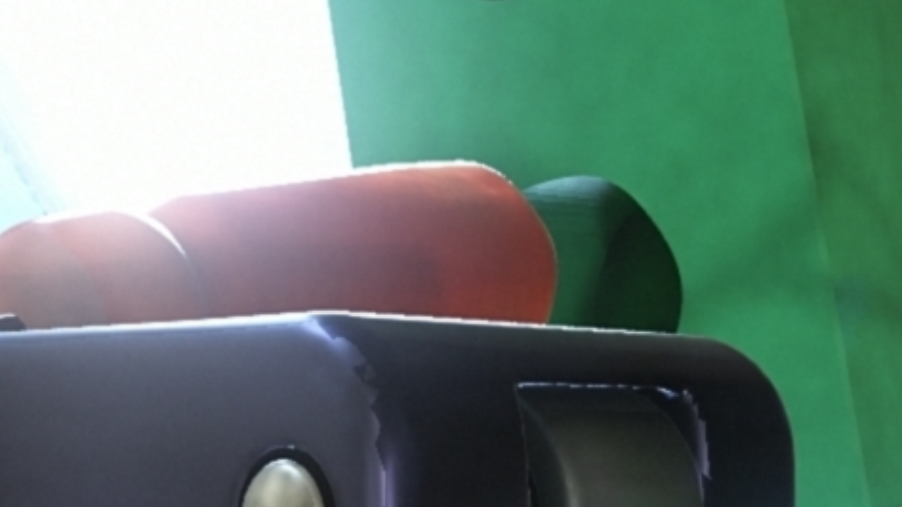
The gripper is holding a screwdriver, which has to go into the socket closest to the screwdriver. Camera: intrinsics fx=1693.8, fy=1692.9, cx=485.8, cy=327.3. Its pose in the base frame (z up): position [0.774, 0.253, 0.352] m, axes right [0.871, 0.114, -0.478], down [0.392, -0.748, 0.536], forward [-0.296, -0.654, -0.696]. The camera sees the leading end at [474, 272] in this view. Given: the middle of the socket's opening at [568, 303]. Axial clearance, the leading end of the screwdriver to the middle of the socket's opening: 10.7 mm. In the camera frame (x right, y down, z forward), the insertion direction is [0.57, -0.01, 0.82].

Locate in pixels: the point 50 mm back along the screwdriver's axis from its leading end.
[244, 306]
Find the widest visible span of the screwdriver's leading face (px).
206 px
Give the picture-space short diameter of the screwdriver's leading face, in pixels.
171 px
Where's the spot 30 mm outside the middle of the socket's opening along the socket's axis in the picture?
[449, 303]
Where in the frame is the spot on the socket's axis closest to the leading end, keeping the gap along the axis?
[528, 303]
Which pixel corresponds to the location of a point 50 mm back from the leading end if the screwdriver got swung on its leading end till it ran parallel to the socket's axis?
[238, 267]
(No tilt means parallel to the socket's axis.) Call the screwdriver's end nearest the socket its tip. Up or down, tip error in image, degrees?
Up 6°
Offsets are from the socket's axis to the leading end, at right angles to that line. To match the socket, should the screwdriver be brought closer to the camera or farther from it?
Closer
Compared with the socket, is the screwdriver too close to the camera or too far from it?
Too far
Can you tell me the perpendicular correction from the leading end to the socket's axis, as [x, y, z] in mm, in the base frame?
[10.3, 1.0, 2.4]
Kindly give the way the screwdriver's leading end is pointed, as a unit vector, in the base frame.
[0.20, -0.39, -0.90]
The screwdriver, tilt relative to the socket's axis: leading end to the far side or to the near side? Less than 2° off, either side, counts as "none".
none
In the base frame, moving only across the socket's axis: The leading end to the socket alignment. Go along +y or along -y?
+y
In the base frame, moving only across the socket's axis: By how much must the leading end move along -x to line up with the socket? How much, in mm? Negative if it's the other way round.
-10
